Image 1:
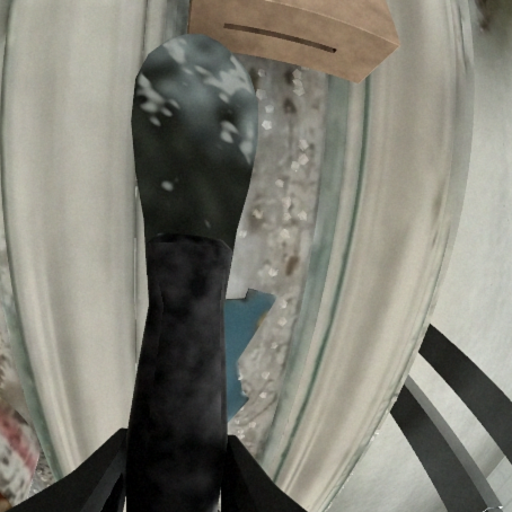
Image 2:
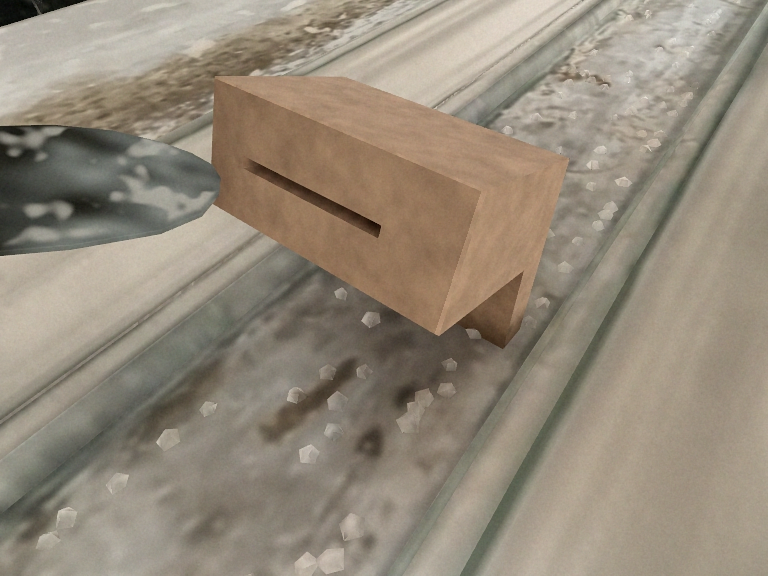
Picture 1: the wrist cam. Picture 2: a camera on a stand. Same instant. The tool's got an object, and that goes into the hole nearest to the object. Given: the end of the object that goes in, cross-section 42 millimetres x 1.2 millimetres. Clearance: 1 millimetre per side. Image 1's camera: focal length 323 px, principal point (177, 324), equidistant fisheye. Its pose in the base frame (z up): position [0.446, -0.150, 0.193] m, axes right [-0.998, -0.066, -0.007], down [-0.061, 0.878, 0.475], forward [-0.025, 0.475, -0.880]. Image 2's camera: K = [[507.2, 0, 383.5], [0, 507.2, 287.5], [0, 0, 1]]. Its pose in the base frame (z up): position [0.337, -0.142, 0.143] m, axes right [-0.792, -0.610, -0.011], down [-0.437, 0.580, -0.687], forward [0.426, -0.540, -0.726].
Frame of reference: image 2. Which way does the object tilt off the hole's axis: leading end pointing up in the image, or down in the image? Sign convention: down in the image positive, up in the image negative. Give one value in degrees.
+3
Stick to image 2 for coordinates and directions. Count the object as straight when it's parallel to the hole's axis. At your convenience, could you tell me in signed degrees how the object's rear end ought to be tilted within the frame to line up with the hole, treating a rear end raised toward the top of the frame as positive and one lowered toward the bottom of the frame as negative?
-3°
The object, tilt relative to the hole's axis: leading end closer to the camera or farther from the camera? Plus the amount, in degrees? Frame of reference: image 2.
farther, 1°
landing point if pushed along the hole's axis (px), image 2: (223, 164)
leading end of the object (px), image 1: (202, 34)
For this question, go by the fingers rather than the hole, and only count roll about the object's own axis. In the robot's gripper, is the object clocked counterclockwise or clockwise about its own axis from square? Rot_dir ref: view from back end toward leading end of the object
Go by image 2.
clockwise
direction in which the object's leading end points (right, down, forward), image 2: [0.57, -0.26, 0.78]
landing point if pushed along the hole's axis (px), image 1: (202, 28)
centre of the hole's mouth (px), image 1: (282, 36)
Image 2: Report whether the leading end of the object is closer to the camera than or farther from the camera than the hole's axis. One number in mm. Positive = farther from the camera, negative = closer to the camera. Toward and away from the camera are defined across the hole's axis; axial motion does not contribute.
+27.5
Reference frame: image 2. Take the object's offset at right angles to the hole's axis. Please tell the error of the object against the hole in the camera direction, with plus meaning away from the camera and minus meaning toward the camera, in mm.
+27.5 mm
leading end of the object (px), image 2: (212, 166)
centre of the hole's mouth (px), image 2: (306, 194)
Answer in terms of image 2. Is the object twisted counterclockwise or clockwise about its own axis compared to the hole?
clockwise
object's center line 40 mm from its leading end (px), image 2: (42, 181)
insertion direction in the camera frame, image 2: [0.58, -0.31, 0.75]
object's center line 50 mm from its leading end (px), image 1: (195, 143)
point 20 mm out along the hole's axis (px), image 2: (238, 211)
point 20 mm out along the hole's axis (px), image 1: (285, 74)
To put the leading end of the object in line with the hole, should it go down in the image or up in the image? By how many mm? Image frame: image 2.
down, 10.7 mm
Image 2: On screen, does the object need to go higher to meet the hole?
No
